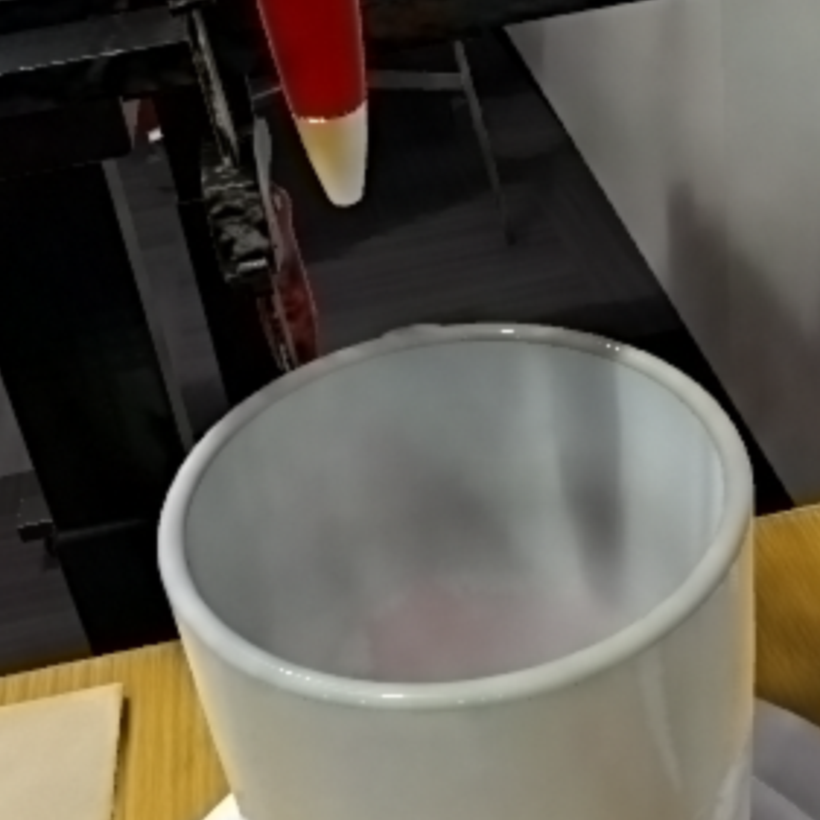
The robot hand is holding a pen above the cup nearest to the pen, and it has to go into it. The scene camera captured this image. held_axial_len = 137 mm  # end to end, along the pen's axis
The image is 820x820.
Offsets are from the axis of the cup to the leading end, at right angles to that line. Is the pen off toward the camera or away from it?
away
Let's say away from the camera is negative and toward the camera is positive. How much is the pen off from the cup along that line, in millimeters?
-8.8 mm
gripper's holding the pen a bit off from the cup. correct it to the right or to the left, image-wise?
to the right
